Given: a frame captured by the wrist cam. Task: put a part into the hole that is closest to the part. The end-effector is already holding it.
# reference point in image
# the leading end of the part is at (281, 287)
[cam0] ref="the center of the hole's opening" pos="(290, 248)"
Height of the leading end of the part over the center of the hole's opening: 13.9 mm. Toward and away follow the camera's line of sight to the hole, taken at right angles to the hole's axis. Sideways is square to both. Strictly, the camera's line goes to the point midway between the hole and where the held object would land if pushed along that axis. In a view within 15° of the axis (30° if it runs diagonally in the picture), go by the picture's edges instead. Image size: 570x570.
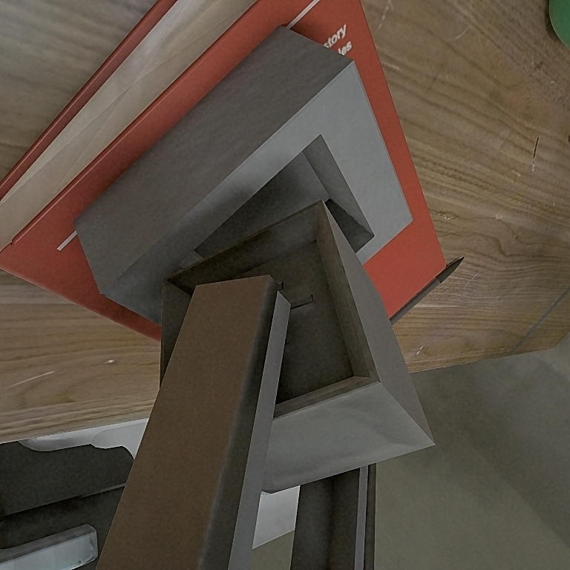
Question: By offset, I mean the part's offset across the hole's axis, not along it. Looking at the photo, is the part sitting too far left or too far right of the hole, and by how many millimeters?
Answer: Too far left, 11.4 mm
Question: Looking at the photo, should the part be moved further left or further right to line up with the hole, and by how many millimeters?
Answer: Further right, 11.4 mm
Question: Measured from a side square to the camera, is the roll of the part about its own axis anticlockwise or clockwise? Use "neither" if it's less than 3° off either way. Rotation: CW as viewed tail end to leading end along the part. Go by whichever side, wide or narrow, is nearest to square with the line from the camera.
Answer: anticlockwise
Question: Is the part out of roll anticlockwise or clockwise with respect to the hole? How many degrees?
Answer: 0.8° clockwise
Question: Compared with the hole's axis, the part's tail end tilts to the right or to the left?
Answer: left
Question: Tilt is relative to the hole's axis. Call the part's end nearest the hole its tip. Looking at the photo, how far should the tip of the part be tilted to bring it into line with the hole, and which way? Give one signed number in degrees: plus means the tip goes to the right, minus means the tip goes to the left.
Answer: -21.8°
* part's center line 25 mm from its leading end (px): (293, 352)
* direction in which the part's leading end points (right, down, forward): [-0.15, -0.77, 0.62]
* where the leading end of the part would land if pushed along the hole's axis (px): (261, 263)
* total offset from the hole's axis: 12.0 mm
